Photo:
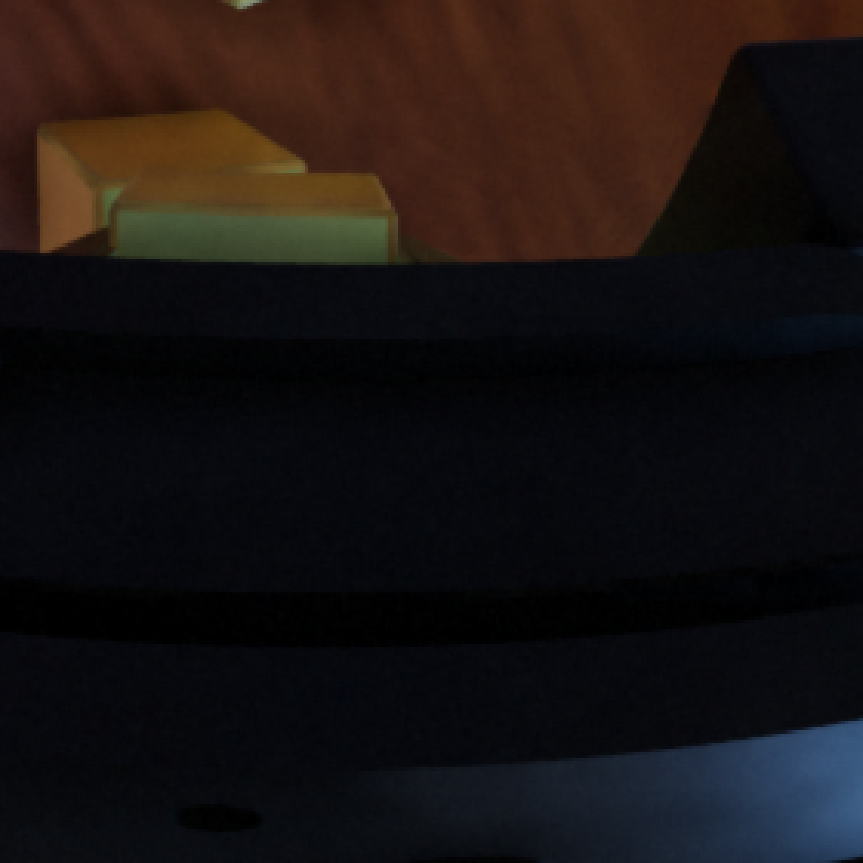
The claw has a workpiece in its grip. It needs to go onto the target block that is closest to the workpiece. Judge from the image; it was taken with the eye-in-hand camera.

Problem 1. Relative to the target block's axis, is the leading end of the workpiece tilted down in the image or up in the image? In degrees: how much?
Down, 10°

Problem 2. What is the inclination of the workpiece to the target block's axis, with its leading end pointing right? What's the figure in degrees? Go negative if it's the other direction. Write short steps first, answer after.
Leading end at (256, 290)
10 mm back along its center line: (255, 309)
If it were straight, that would be at (290, 320)
The difference has a component of 32.2 px left
At about 8.23 px/mm, that's 32.2 / 8.23 = 3.9 mm
Its tail end leans asin(3.9 / 10) = 23° that way, so its leading end points right
So: 23

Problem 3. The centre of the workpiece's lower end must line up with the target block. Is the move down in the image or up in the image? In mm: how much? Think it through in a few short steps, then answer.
Leading end at (256, 290), target block at (205, 275)
Gap along the axis ≈ 16.3 mm
Pushed straight on, it lands at (206, 246)
Its miss has a component of 28.7 px up in the image
Scale that way ≈ 6.92 px/mm
Offset = 28.7 / 6.92 = 4.1 mm
So: Down, 4.1 mm

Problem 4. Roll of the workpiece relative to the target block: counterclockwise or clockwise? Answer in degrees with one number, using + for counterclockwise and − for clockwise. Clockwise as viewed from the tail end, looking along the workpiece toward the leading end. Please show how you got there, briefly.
Across its leading end, its midline runs from (134, 286) to (377, 290)
Matched to the target block, that would run from (134, 291) to (377, 285)
So it's rolled about 3° clockwise
So: -3

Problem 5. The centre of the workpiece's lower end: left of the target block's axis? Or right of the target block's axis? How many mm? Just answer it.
Right, 0.2 mm
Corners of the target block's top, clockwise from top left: (94, 182), (310, 158), (307, 356), (98, 389)
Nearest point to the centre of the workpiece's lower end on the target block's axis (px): (254, 320)
